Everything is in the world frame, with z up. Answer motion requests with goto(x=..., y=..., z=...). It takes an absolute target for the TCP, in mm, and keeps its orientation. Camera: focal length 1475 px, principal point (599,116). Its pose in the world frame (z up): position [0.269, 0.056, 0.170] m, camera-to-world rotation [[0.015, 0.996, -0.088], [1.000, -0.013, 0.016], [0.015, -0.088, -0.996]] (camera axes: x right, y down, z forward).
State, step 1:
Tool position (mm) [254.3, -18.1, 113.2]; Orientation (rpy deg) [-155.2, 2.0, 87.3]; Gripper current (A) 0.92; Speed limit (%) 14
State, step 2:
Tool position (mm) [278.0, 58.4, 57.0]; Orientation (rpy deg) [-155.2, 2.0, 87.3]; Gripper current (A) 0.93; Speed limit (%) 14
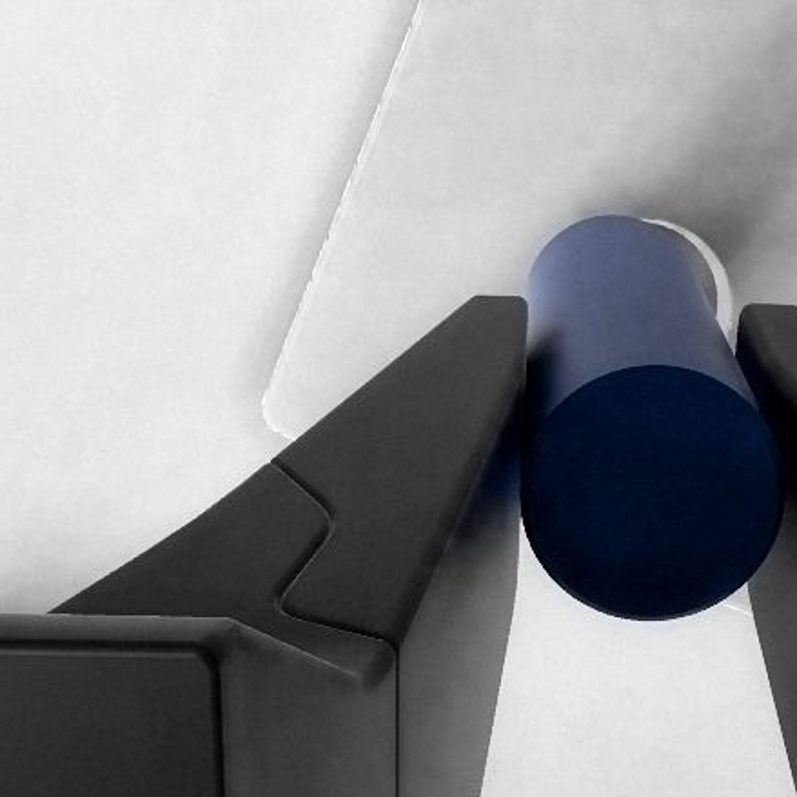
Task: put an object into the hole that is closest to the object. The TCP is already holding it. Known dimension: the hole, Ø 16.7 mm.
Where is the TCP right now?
[278.0, 58.4, 57.0]
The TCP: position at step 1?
[254.3, -18.1, 113.2]
